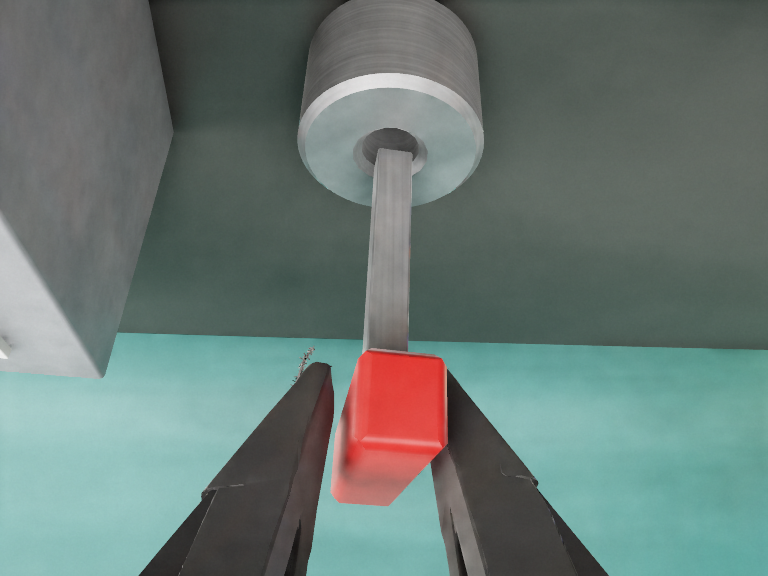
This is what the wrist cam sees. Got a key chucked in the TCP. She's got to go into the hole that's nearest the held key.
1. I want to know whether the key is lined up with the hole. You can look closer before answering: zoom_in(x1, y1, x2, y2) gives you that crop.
zoom_in(290, 50, 500, 260)
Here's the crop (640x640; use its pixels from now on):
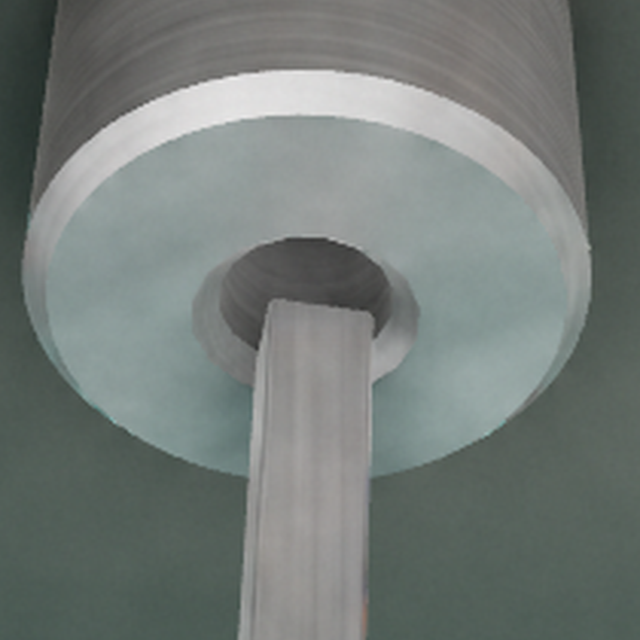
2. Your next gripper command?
It's lined up and straight, so slide it straight in.
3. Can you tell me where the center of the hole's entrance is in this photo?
(305, 320)
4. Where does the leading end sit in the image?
(313, 335)
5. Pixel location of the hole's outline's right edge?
(412, 323)
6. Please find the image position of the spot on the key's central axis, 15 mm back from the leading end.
(307, 491)
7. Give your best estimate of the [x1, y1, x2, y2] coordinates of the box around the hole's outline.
[199, 242, 411, 391]
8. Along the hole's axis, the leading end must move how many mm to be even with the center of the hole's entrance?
1.2 mm
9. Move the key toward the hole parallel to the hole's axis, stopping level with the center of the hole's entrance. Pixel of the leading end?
(314, 323)
